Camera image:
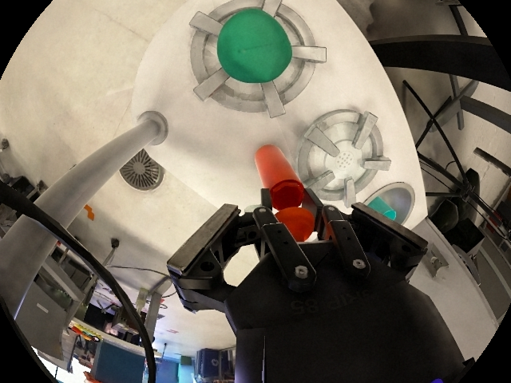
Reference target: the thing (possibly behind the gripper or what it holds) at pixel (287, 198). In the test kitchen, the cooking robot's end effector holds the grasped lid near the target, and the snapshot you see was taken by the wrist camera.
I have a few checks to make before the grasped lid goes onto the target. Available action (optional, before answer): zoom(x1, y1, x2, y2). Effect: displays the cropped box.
zoom(240, 150, 340, 250)
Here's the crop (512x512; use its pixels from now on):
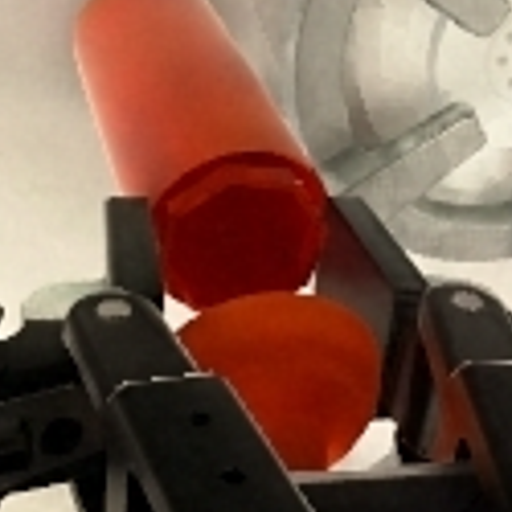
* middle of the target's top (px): (243, 250)
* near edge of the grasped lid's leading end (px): (233, 294)
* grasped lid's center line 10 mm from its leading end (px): (272, 432)
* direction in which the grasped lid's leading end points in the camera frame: [-0.01, -0.56, 0.83]
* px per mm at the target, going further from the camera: 4.7
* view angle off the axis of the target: 38.0 degrees
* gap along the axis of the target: 29 mm
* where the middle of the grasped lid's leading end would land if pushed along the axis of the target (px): (227, 266)
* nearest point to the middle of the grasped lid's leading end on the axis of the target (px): (281, 365)
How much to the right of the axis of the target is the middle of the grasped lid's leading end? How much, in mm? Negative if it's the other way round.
-3
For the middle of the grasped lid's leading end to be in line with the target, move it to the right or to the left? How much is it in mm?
3 mm right
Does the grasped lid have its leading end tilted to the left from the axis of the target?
no
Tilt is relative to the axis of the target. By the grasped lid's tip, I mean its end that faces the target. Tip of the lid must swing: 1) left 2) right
1
